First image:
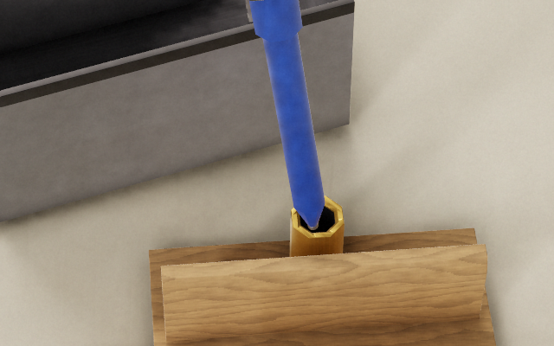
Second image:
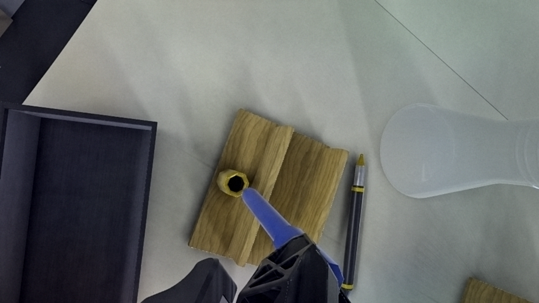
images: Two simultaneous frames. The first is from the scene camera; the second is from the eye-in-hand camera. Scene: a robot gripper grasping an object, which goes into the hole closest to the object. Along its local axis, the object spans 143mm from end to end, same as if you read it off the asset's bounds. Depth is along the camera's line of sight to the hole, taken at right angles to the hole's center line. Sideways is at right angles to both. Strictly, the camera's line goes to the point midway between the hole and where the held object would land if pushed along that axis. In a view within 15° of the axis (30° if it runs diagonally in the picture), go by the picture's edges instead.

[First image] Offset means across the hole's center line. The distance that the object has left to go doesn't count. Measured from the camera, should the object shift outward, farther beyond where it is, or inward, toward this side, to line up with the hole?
Outward
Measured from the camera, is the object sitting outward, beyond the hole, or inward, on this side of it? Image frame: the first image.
Inward
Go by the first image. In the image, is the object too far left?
Yes
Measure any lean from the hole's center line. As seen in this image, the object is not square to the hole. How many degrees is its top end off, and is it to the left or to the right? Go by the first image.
7 degrees, to the left
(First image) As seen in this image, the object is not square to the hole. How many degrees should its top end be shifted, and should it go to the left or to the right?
7 degrees, to the right
